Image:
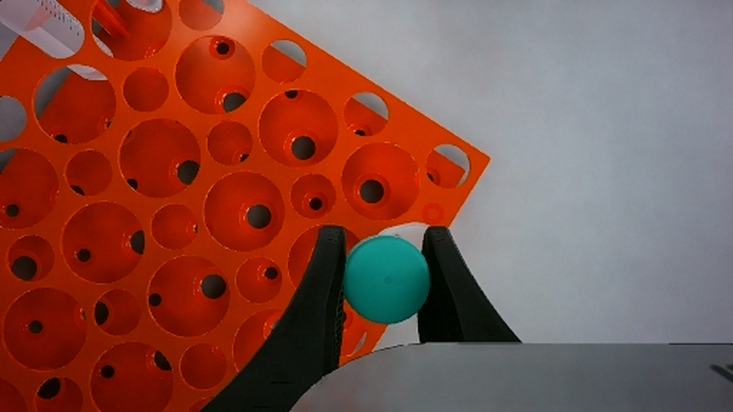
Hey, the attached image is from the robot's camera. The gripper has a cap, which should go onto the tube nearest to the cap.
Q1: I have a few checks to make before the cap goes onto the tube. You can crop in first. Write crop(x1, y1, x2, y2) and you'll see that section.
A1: crop(230, 140, 460, 370)
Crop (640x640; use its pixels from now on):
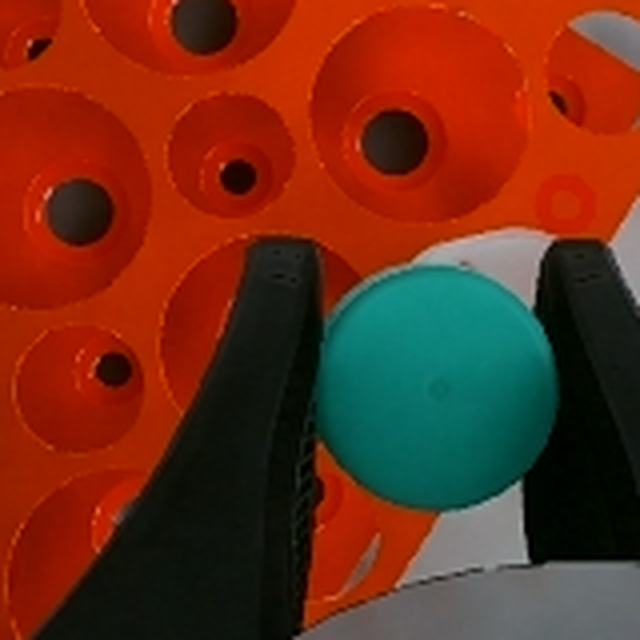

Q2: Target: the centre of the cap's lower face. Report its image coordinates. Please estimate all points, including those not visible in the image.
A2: (428, 382)

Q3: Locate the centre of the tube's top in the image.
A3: (518, 313)

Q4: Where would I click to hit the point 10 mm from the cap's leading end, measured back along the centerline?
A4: (436, 389)

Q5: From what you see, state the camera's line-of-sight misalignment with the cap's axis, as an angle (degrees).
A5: 5°

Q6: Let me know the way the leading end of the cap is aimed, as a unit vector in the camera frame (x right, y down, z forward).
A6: [-0.04, 0.06, 1.00]

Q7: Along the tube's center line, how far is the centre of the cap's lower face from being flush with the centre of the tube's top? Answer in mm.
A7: Unclear when looking along the axis: probably 13 to 31 mm. A side view would settle it.

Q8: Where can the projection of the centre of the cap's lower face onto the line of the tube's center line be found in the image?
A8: (545, 317)

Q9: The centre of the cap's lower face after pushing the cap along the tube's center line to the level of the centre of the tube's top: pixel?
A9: (413, 372)

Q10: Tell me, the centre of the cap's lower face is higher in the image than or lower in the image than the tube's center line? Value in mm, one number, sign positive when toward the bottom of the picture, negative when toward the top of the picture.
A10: +6

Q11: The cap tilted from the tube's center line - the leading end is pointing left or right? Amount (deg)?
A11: Right, 1°

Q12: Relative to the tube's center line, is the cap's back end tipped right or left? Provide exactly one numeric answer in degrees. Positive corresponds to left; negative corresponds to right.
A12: +1

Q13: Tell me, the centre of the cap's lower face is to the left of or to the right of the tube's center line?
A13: Left

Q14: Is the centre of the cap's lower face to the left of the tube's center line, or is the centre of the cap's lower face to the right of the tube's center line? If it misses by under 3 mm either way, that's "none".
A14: Left
